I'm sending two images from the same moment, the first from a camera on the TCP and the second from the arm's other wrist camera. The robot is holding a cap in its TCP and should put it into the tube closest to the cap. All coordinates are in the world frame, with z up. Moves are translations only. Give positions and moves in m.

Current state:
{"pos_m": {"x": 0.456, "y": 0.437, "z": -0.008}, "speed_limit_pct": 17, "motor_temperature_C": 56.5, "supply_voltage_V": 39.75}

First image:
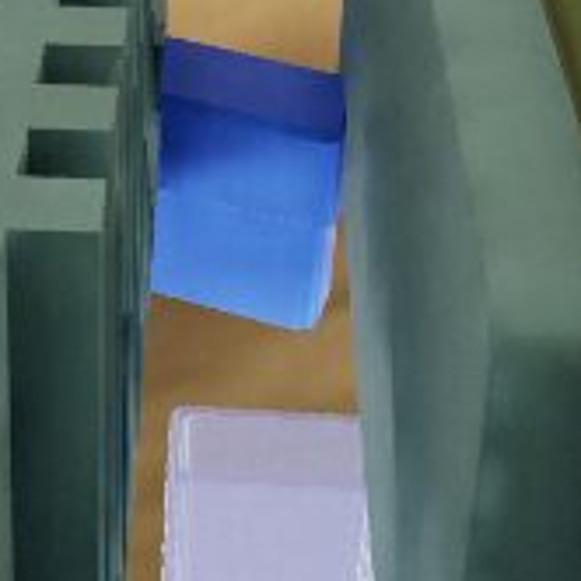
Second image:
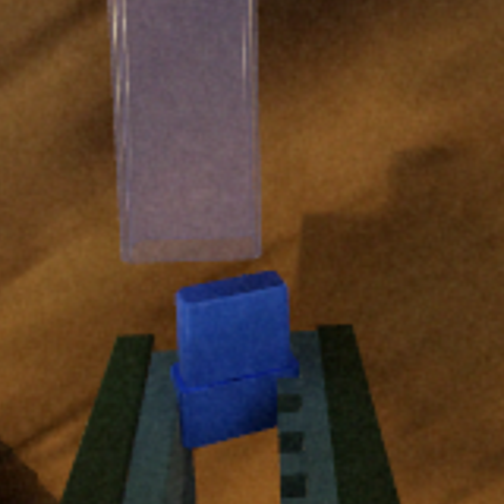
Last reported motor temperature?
56.5 C
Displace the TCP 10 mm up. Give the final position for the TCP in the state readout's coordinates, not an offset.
{"x": 0.456, "y": 0.437, "z": 0.002}
